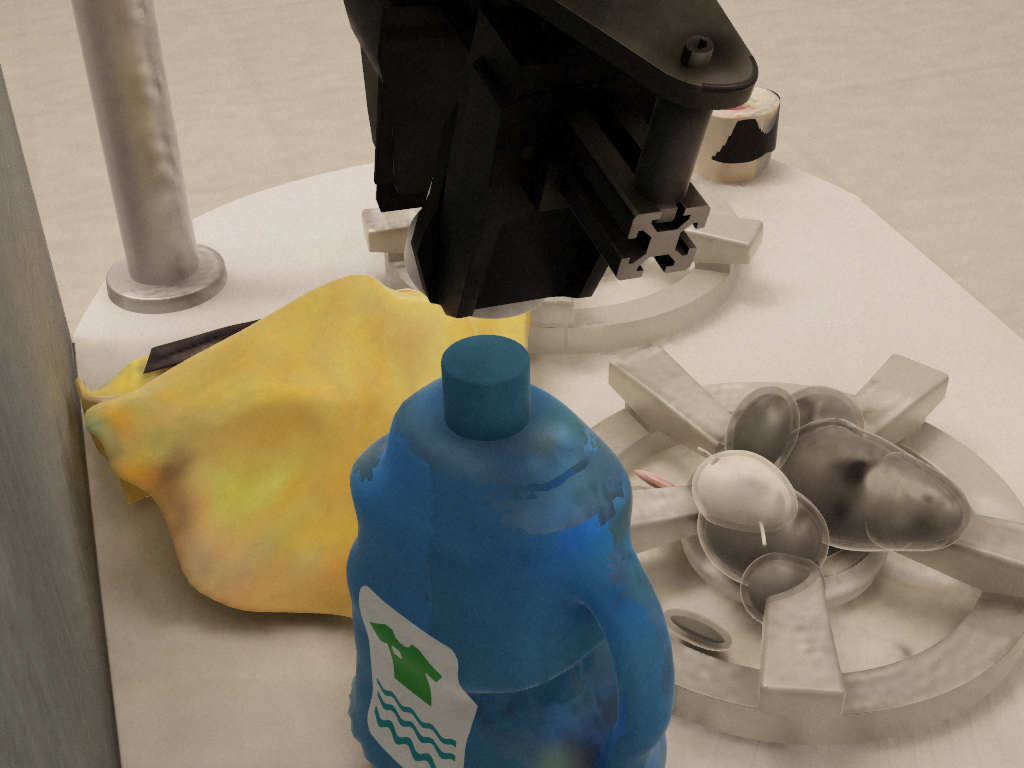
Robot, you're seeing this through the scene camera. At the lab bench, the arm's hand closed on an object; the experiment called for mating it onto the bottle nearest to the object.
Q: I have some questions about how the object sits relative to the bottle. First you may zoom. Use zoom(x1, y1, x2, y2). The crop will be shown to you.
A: zoom(330, 170, 630, 470)
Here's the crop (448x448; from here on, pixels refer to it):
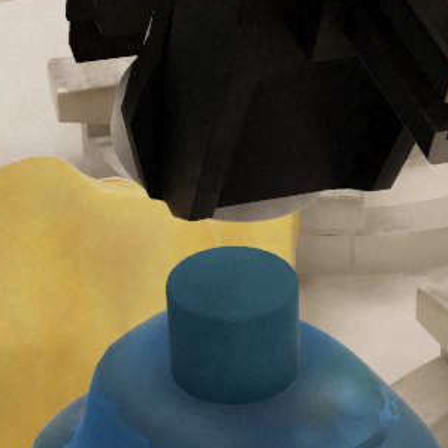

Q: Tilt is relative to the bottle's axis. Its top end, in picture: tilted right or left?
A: right

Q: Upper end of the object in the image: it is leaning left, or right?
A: right

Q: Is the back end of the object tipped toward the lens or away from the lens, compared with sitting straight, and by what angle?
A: Toward the lens, 11°

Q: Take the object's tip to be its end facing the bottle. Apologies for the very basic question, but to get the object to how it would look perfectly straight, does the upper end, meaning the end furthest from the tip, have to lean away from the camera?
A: Yes

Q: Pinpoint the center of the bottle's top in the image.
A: (232, 280)

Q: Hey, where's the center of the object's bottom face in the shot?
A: (222, 145)

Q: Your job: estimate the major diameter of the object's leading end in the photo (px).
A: 227 px

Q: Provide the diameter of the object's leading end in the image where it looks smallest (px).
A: 148 px

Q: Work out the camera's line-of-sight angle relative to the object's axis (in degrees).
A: 49°

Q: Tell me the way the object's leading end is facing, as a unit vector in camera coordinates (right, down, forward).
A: [-0.19, 0.68, 0.71]

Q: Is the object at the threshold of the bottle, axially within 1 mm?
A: No

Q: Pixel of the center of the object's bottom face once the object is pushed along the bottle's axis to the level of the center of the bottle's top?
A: (228, 284)
